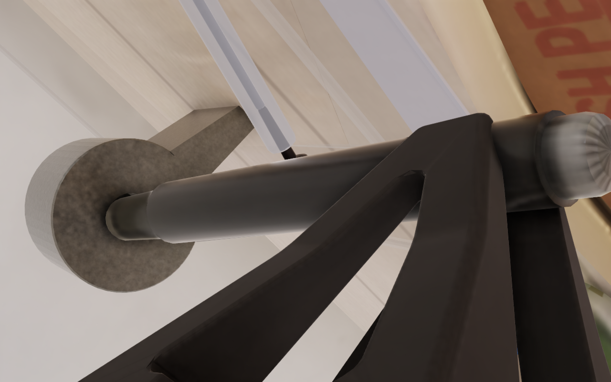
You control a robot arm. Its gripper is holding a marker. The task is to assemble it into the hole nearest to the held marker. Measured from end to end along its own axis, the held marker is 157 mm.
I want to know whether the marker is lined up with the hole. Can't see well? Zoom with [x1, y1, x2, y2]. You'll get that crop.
[40, 150, 230, 340]
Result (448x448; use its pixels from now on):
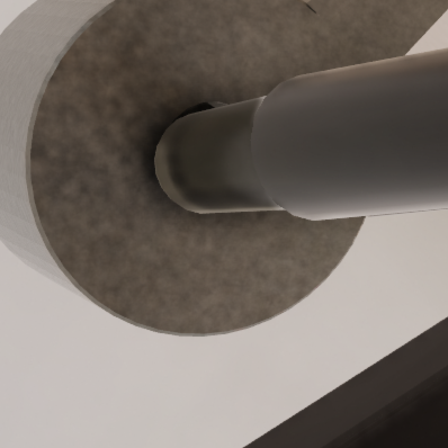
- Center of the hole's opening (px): [214, 155]
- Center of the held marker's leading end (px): [192, 165]
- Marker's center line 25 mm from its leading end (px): [286, 152]
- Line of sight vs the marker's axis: 26°
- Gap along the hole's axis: 1.5 mm
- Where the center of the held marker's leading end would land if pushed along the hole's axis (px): [188, 164]

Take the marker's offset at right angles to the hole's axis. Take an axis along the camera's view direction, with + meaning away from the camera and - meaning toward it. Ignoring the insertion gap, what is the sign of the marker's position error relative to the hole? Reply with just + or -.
-

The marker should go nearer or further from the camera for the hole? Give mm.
Further, 3.0 mm.

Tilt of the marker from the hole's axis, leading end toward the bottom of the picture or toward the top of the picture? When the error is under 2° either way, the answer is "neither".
Down

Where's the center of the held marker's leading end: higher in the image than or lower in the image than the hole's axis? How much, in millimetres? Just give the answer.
1.9 mm lower

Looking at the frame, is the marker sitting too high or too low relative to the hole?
Too low

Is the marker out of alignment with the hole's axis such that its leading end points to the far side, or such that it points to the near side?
Near side

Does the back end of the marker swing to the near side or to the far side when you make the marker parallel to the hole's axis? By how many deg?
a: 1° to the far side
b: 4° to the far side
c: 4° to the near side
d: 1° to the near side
c
